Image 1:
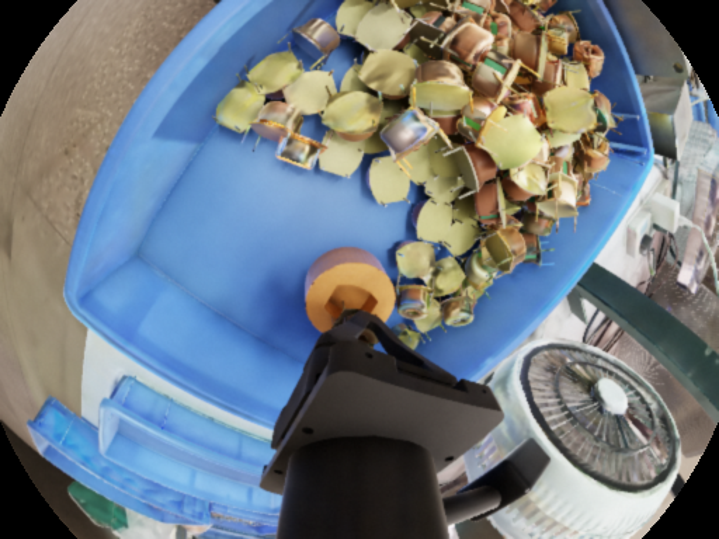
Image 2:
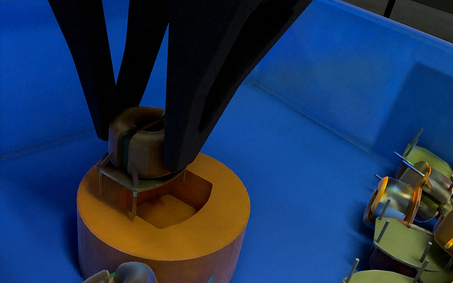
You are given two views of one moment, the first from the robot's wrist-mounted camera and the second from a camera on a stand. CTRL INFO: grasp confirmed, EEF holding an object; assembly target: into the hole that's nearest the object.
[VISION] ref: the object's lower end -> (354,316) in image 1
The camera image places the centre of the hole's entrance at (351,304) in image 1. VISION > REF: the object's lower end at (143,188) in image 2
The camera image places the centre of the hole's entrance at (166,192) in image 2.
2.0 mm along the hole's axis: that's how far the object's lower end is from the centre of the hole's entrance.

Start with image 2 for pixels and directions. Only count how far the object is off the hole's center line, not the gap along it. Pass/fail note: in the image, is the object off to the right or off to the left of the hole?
Off to the left
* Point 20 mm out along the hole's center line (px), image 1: (356,321)
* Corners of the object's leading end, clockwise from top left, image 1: (342,299), (377,314), (365,330), (331,317)
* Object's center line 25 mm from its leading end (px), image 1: (359,338)
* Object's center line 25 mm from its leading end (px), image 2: (148,132)
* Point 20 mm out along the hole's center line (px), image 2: (171,150)
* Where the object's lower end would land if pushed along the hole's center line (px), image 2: (143,192)
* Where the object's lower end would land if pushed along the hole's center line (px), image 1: (353,314)

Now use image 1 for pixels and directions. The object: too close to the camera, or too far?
Too far

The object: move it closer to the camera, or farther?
Closer
